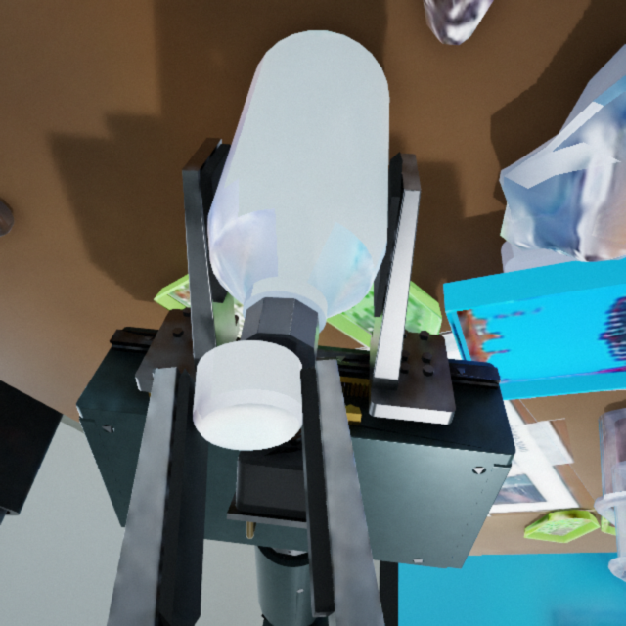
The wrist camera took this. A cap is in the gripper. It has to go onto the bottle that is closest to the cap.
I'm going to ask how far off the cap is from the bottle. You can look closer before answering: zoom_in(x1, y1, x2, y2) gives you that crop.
zoom_in(120, 220, 360, 460)
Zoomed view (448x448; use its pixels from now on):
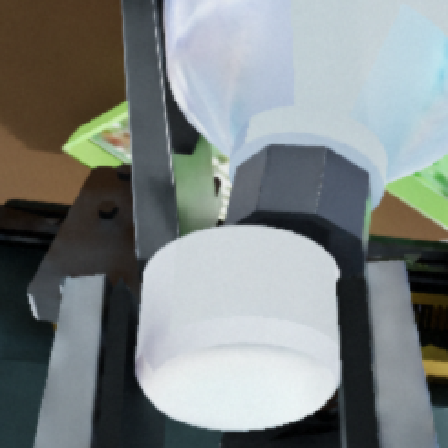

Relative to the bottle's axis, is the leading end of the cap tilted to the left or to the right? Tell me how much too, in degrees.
left, 10°

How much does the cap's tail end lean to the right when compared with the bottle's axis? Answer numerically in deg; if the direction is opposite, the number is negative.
+10

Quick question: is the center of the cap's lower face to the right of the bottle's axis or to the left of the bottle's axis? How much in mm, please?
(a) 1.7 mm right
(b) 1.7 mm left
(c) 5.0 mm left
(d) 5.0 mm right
c

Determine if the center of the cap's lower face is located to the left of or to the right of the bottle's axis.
left

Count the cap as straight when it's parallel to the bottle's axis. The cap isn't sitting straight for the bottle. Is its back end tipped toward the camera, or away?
Toward

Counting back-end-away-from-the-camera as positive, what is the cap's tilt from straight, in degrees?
-5 degrees

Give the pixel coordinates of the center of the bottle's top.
(294, 251)

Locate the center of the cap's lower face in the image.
(242, 284)

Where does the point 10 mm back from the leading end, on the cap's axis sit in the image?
(242, 364)

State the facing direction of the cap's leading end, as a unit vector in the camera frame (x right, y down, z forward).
[-0.08, -0.76, 0.64]

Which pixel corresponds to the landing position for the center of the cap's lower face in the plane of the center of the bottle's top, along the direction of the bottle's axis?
(250, 245)
